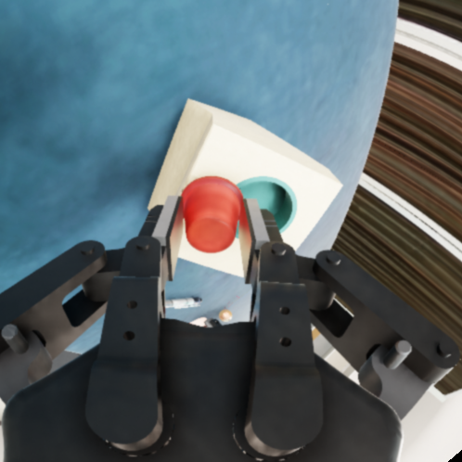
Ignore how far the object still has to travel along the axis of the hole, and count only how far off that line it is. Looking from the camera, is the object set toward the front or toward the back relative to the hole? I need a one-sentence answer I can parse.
It is set toward the front.
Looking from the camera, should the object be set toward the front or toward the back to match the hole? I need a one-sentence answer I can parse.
It should be set toward the back.
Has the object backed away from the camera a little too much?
No
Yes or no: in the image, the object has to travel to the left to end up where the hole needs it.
No
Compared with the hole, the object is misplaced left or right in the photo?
Left
